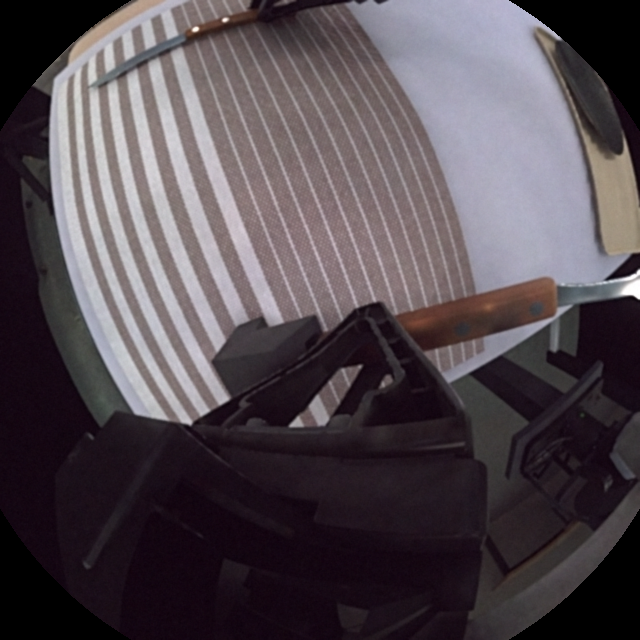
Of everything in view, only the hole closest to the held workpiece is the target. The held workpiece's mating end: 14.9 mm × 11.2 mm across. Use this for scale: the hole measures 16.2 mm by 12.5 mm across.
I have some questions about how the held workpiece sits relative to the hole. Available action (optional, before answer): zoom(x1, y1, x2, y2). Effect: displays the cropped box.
zoom(280, 280, 450, 450)
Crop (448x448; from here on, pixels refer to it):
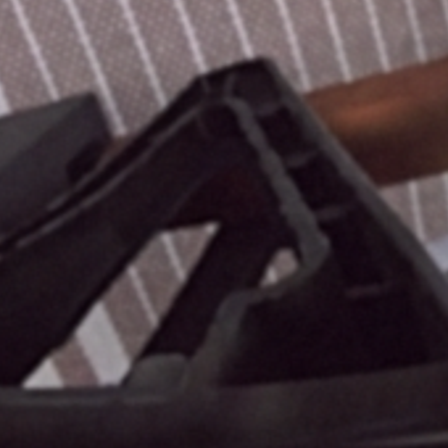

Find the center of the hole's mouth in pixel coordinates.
[100, 192]

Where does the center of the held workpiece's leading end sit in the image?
[118, 188]

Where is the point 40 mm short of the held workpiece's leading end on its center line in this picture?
[350, 141]

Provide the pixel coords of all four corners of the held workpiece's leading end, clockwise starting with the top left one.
[109, 137], [146, 198], [127, 239], [86, 176]

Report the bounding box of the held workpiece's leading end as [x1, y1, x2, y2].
[86, 137, 146, 239]

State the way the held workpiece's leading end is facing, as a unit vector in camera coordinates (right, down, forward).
[-0.81, 0.22, 0.54]

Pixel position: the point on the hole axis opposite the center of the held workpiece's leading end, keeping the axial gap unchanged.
[112, 190]

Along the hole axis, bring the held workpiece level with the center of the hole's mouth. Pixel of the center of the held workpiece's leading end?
[105, 190]

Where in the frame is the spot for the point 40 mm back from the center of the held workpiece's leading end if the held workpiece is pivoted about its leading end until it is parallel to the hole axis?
[351, 146]

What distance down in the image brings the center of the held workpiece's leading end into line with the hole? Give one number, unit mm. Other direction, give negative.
0.1

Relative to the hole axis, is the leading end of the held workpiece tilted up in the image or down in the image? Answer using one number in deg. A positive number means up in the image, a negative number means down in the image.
-1

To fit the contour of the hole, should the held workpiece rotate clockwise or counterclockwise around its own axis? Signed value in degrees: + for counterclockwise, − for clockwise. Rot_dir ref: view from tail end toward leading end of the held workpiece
-12

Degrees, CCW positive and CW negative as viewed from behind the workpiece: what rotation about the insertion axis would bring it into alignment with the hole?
-12°

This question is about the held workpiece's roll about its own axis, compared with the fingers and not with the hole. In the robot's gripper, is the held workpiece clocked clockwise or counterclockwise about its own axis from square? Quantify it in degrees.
Clockwise, 2°
